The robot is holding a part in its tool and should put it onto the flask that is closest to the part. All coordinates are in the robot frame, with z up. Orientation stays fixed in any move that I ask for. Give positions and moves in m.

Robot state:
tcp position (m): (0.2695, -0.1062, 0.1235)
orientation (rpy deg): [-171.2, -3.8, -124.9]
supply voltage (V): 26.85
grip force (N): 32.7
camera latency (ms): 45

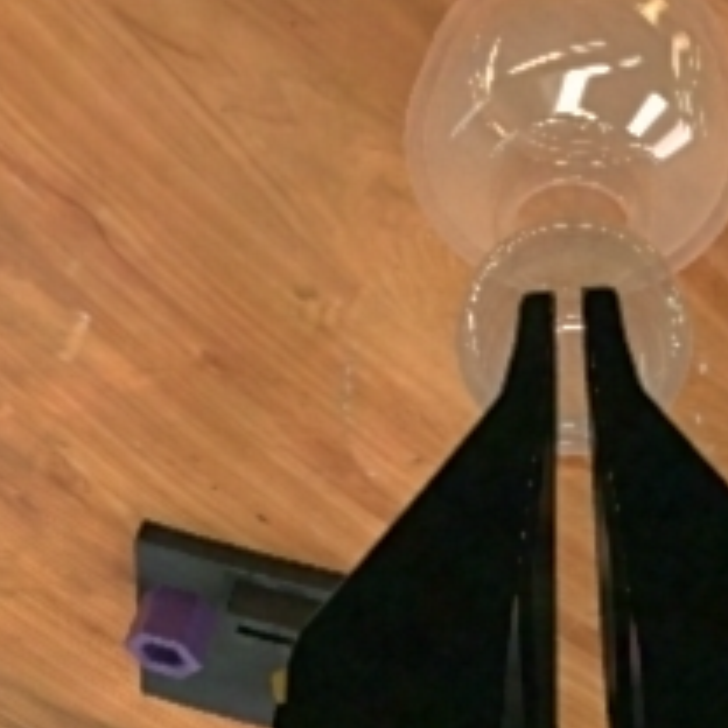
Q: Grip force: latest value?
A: 32.7 N

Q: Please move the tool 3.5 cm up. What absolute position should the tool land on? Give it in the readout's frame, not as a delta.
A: (0.2695, -0.1062, 0.1585)

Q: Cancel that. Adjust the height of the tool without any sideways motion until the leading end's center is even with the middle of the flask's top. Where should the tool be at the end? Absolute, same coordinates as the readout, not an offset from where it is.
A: (0.2695, -0.1062, 0.0971)
